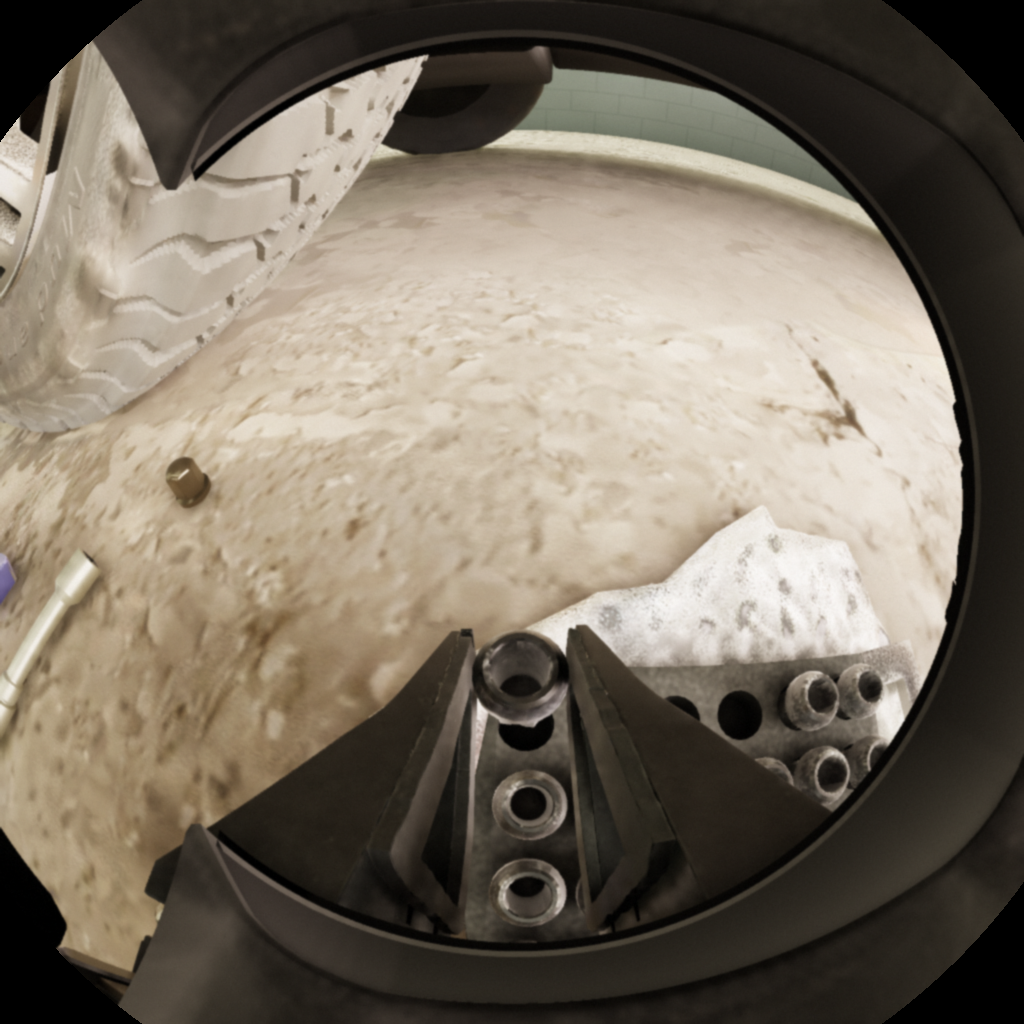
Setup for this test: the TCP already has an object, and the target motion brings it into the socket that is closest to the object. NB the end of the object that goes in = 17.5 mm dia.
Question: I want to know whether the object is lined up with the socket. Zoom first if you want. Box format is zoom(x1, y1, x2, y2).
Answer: zoom(460, 630, 610, 780)
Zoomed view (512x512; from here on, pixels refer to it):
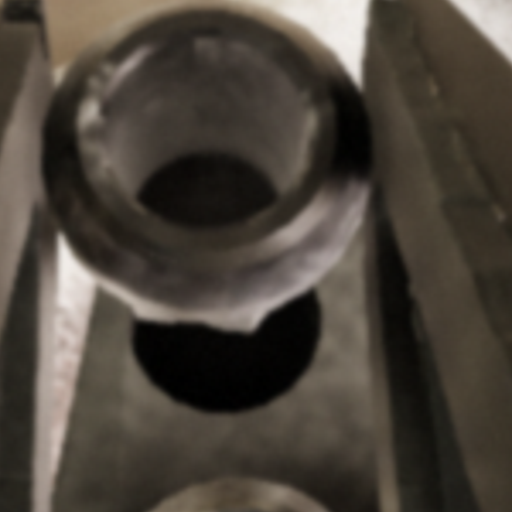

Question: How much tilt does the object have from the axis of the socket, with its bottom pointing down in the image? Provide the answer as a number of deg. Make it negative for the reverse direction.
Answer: 1

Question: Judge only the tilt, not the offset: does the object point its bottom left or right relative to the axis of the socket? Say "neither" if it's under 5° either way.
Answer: neither

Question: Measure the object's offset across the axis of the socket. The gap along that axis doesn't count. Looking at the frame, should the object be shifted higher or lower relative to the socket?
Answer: Lower

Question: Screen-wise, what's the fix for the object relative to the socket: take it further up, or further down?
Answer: Take it further down on the screen.

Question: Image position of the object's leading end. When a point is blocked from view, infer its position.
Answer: (207, 235)

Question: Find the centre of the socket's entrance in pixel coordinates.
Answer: (224, 320)

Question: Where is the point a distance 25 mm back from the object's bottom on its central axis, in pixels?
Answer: (206, 143)

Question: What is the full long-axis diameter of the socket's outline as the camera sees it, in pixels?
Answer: 194 px

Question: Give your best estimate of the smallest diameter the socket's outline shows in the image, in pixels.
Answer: 182 px

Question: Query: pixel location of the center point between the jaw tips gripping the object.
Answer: (205, 65)

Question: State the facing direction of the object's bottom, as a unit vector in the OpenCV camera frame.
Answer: [0.02, 0.62, 0.78]

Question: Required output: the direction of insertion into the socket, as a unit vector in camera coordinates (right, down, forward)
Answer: [0.00, 0.61, 0.79]

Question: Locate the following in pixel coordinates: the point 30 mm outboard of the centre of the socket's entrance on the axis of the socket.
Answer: (234, 257)

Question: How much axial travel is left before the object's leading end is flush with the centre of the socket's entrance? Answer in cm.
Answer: Unclear from nearly end-on: about 2.00 to 3.60 cm. A side view would help.

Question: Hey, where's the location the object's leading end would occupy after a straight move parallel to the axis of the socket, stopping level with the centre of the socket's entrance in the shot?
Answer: (203, 297)
